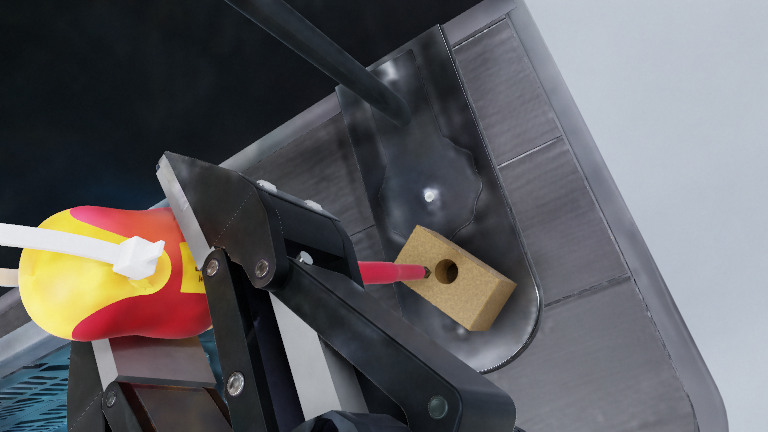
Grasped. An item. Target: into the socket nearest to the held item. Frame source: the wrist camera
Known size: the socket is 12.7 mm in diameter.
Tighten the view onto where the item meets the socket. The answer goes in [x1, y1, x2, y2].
[390, 220, 490, 320]
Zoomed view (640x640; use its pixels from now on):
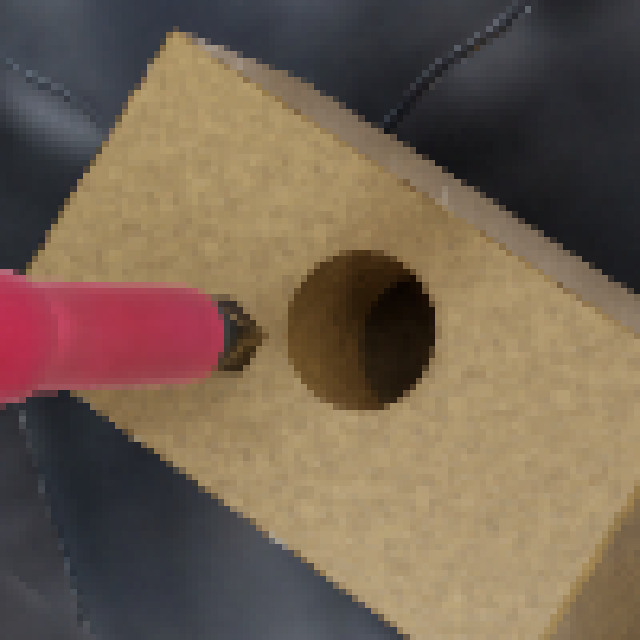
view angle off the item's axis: 22.0°
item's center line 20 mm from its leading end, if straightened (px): (158, 312)
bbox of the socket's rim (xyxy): [285, 249, 436, 411]
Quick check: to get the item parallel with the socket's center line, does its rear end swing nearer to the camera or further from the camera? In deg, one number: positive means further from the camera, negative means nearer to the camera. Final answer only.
1.2
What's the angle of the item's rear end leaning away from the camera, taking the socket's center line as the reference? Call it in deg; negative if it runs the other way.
-1.2
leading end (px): (259, 335)
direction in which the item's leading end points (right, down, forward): [0.44, 0.08, 0.89]
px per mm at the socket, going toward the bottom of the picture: 12.8
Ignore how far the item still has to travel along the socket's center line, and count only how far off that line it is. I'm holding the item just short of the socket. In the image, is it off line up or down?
down
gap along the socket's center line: 0.5 mm
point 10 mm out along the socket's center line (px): (313, 319)
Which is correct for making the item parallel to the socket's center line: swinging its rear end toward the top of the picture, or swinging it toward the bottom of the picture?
up
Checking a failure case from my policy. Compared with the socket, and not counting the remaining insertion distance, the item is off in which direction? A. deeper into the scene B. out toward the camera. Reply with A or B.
A
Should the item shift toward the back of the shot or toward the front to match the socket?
Toward the front
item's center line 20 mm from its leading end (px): (158, 337)
